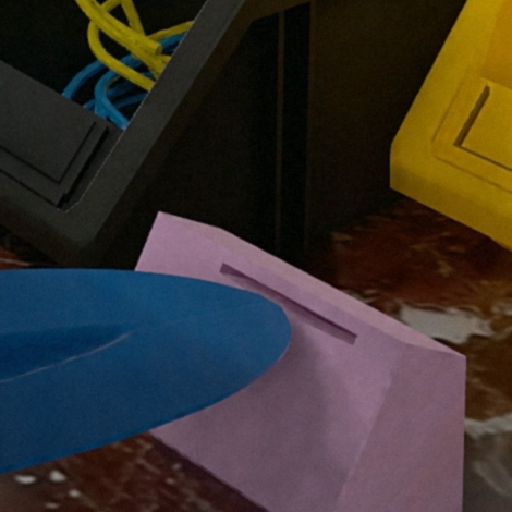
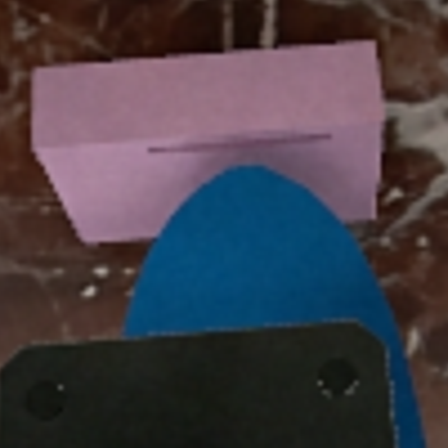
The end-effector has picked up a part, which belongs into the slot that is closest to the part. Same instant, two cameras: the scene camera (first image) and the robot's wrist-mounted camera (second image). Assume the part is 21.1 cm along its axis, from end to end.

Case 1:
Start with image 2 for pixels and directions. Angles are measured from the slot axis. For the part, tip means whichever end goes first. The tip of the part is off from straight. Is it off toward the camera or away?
toward
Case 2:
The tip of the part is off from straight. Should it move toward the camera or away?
away
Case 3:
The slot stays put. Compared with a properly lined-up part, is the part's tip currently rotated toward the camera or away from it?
The tip is rotated 18.8° toward the camera.
